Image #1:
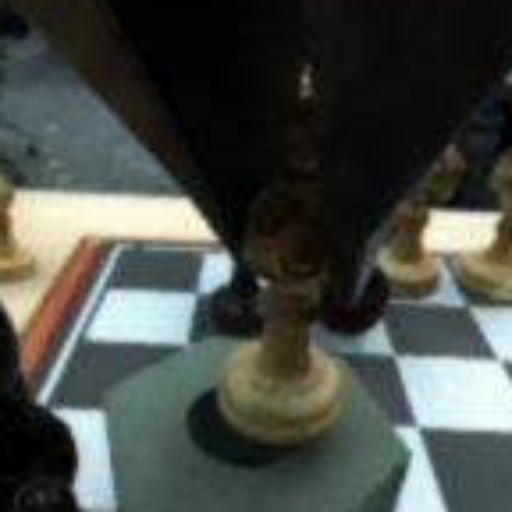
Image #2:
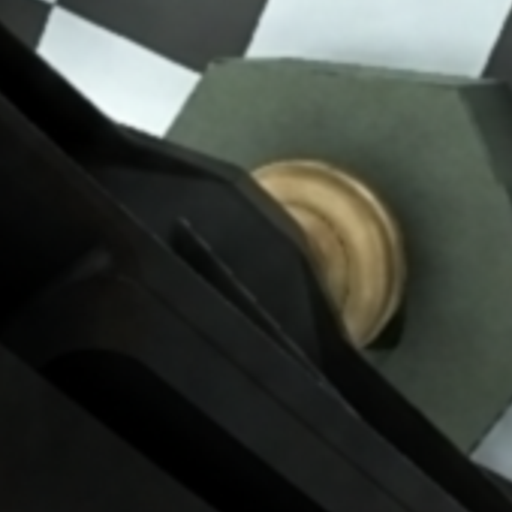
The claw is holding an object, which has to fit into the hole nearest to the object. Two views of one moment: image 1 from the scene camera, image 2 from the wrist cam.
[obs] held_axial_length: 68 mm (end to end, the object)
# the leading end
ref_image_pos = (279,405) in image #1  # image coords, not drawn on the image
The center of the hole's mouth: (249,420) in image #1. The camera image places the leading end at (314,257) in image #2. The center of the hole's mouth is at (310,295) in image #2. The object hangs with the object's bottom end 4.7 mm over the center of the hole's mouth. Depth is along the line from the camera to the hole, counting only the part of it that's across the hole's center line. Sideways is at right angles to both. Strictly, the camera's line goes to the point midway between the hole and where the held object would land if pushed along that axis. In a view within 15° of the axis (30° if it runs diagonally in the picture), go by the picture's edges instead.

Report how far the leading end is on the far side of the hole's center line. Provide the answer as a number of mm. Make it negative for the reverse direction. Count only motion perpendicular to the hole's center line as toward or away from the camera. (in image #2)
-4.9
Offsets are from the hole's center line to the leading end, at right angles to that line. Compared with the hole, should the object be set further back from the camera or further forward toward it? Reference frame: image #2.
Further back
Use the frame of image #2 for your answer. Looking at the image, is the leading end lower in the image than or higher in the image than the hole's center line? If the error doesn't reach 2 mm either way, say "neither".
higher
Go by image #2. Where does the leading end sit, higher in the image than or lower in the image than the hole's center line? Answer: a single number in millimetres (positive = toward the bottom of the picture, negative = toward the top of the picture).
-4.7
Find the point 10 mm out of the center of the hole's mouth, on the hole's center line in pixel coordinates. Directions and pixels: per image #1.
(250,387)
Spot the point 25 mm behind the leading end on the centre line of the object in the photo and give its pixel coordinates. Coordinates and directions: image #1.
(289,314)
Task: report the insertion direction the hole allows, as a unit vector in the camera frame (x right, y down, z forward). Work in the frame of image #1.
[-0.03, 0.81, 0.58]
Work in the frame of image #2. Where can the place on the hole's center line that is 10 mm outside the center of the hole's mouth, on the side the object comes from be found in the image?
(286,307)
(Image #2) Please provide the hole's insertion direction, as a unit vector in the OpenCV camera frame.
[0.30, -0.12, 0.95]
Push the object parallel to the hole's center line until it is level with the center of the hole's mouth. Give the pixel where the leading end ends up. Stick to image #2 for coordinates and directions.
(325,252)
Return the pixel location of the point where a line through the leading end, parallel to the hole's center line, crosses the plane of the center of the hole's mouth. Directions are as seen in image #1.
(277,419)
